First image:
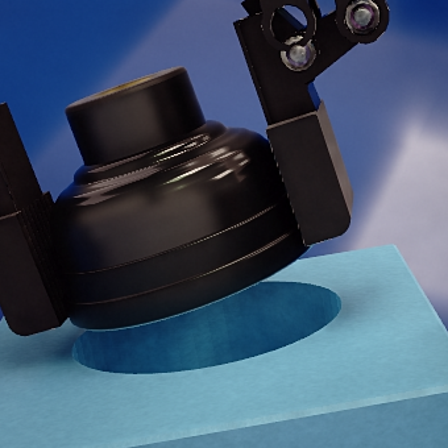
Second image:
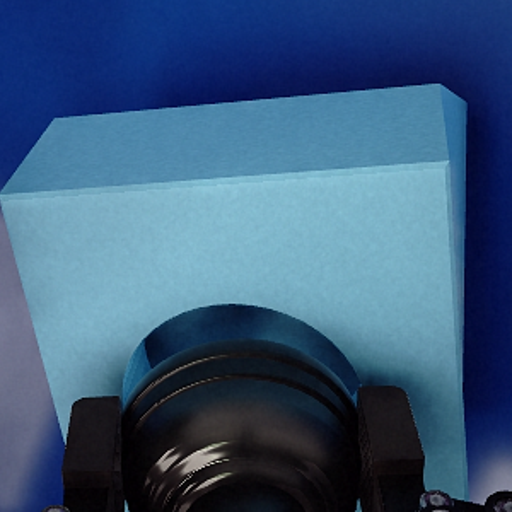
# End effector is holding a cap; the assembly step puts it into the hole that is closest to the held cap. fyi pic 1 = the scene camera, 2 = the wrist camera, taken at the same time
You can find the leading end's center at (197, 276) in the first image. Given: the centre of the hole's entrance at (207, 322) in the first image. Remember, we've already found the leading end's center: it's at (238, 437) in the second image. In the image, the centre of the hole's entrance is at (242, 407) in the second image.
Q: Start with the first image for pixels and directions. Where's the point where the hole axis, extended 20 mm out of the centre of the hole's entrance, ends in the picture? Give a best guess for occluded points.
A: (184, 201)
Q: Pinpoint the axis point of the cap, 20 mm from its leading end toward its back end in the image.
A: (151, 156)
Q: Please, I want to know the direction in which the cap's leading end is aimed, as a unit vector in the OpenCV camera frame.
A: [0.31, 0.90, 0.29]
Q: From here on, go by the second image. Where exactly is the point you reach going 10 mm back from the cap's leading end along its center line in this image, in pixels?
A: (241, 477)
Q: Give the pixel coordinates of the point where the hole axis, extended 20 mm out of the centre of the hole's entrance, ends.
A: (226, 485)
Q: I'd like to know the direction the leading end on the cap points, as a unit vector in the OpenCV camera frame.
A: [-0.02, -0.45, 0.89]
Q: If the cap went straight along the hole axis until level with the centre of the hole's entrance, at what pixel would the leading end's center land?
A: (243, 408)
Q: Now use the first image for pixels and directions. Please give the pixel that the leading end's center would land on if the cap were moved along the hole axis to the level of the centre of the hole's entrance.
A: (206, 322)
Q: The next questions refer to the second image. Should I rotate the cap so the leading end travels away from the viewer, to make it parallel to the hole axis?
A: No
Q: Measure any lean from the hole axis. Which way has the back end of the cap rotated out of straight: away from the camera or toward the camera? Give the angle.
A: Toward the camera, 2°
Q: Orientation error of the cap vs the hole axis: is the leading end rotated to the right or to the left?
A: Left
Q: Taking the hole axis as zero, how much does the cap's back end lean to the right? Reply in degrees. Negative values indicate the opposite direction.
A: +10
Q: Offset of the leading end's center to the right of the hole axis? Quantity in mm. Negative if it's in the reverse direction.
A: +0.3
